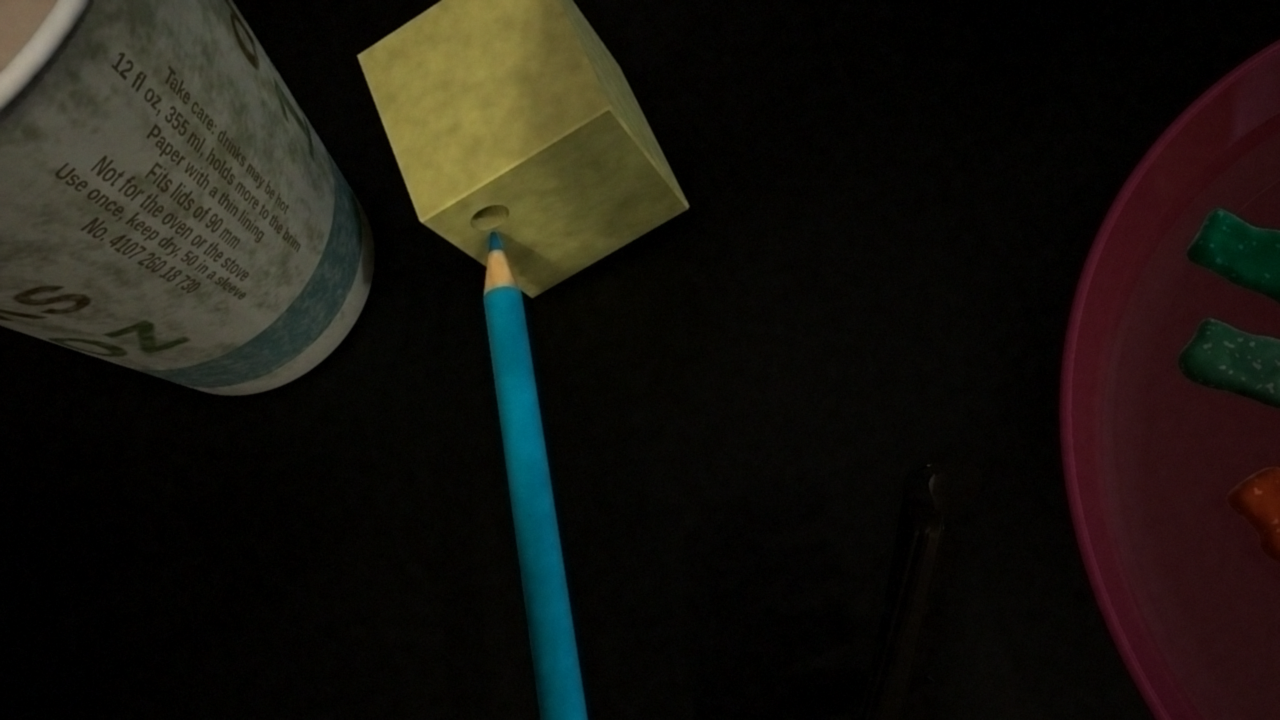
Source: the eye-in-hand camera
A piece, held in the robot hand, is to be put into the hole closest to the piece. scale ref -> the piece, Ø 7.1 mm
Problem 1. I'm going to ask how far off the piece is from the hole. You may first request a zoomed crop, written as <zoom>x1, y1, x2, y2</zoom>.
<zoom>440, 170, 630, 360</zoom>
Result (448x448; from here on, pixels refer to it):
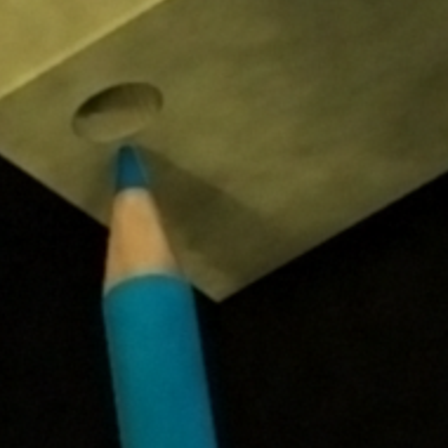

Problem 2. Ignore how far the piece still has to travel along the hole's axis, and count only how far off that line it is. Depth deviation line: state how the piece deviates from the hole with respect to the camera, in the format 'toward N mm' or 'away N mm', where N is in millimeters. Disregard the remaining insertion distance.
away 4.1 mm

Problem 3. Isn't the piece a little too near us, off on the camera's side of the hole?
No
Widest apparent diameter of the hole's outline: 97 px
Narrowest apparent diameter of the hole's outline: 52 px
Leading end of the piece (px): (125, 146)

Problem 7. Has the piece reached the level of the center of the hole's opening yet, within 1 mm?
Yes
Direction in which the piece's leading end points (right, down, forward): [-0.18, -0.88, 0.45]

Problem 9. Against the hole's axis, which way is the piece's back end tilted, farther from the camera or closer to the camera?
Closer

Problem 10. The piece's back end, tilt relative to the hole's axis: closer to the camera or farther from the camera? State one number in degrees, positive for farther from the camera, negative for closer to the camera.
-5
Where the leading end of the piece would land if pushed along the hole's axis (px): (122, 139)
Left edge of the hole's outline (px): (72, 129)

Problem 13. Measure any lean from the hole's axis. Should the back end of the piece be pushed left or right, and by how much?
Right, 11°
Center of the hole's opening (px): (117, 112)
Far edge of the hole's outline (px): (127, 135)
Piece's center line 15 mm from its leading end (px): (148, 302)
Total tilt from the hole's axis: 12°
